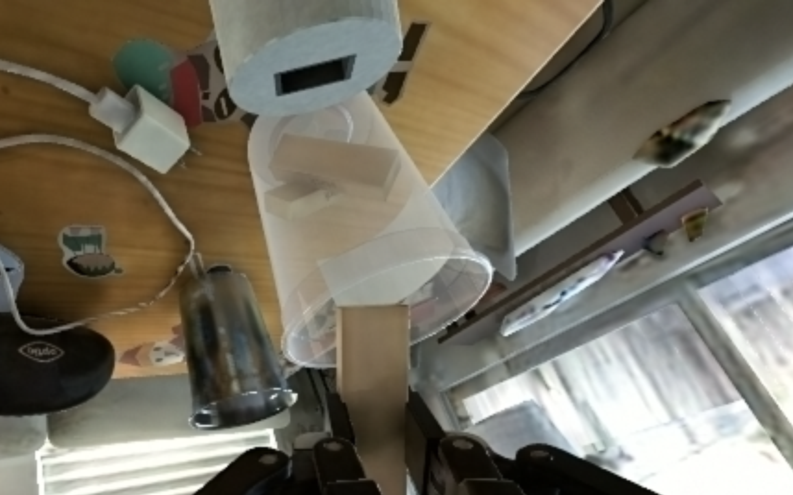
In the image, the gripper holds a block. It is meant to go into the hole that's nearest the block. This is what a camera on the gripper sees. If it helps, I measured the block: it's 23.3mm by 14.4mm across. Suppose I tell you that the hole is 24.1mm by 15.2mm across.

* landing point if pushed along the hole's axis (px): (325, 49)
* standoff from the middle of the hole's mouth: 84 mm
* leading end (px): (370, 305)
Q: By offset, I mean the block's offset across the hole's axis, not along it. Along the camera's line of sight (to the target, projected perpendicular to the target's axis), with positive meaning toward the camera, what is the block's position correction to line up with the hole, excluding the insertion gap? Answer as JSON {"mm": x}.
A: {"mm": -16}
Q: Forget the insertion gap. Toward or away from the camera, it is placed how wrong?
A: Too much toward the camera
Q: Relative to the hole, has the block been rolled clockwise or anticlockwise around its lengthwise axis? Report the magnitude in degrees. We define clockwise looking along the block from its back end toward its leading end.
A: clockwise, 2°
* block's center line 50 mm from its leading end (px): (371, 441)
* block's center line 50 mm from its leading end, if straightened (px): (394, 439)
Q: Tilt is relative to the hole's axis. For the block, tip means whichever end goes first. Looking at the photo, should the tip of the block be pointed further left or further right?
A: It should be pointed further left.
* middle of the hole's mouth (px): (314, 76)
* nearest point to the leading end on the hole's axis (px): (355, 306)
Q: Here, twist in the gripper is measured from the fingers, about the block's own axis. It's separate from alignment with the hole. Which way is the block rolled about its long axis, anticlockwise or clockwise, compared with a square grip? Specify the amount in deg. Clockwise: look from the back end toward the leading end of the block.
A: clockwise, 2°
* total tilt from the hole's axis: 10°
